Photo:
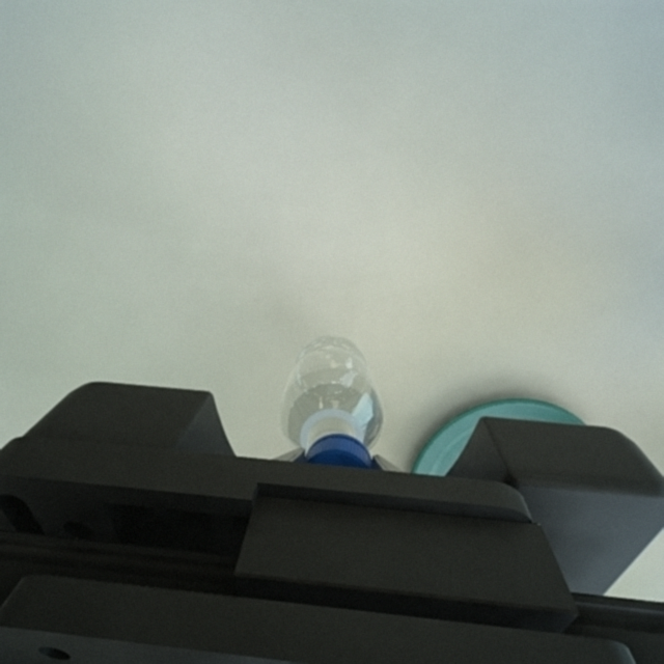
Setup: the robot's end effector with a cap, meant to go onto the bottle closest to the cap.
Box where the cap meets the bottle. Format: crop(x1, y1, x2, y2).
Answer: crop(280, 410, 400, 530)
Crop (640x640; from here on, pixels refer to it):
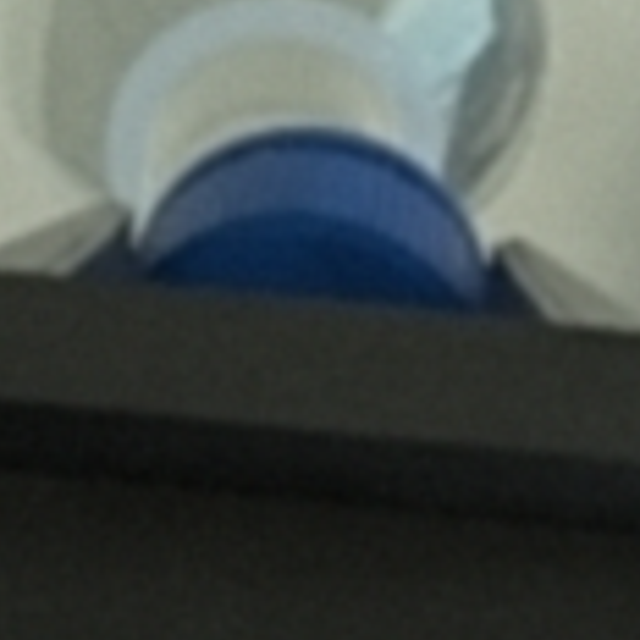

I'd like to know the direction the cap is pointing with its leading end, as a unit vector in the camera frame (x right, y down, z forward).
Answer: [0.09, -0.17, 0.98]

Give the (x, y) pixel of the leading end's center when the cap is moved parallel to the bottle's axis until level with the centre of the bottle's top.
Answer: (308, 229)

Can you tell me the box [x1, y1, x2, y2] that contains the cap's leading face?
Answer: [132, 124, 493, 459]

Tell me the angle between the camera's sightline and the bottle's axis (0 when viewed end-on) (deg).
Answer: 30

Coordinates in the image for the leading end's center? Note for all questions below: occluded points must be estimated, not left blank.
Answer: (311, 294)

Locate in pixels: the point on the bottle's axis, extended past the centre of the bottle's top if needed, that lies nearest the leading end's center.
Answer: (276, 287)

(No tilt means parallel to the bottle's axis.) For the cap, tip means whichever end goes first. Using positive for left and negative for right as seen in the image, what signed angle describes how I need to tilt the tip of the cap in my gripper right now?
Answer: 6°

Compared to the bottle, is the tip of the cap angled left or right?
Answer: Right.

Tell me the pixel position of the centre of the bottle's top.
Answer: (275, 223)

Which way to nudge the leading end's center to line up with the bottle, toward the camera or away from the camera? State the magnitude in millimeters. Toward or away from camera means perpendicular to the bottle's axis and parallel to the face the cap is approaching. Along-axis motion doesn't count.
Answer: 0.7 mm toward
